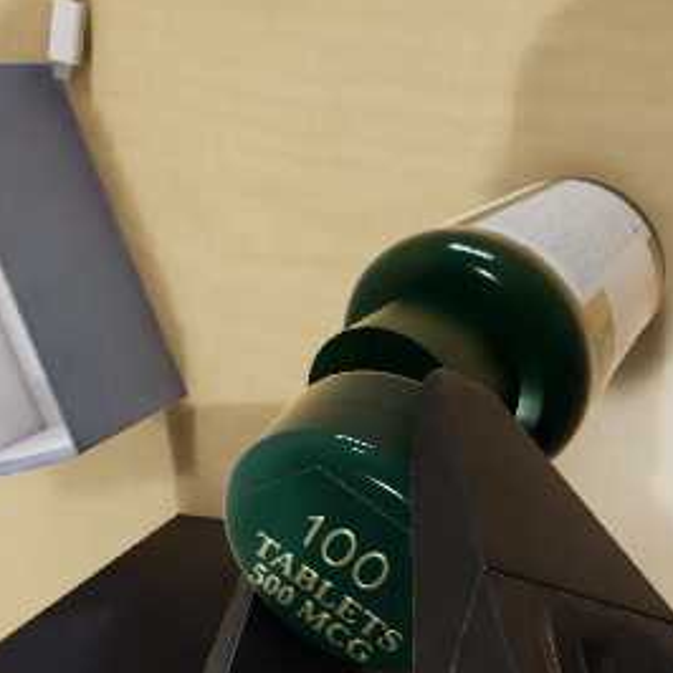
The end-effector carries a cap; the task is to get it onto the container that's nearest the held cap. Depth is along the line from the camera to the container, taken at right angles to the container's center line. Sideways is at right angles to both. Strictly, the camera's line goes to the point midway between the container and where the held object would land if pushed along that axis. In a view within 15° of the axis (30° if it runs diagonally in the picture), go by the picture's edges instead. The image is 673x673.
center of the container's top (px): (384, 418)
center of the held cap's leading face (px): (393, 481)
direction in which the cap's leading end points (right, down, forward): [0.38, -0.37, 0.85]
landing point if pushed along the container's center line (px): (406, 467)
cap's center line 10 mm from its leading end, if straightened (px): (357, 516)
